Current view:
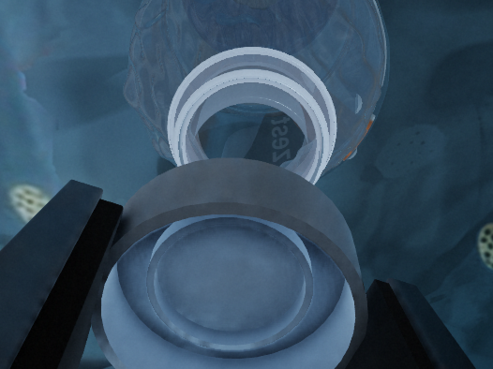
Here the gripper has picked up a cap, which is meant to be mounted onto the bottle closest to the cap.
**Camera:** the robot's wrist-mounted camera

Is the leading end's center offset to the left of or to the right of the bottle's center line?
left
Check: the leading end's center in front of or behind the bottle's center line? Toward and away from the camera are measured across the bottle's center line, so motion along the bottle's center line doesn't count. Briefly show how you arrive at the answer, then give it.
Leading end at (230, 267), bottle at (249, 160)
Gap along the axis ≈ 52.3 mm
Pushed straight on, it lands at (243, 124)
Its miss has a component of 35.9 px toward the viewer
Scale that way ≈ 4.4 px/mm
Offset = 35.9 / 4.4 = 8.2 mm
=> in front
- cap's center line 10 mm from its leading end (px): (227, 313)
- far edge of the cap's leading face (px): (225, 356)
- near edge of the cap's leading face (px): (237, 154)
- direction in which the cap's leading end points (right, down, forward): [0.06, -0.58, 0.81]
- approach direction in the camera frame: [0.07, -0.58, 0.82]
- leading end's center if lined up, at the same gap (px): (240, 313)
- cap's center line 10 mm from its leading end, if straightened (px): (226, 312)
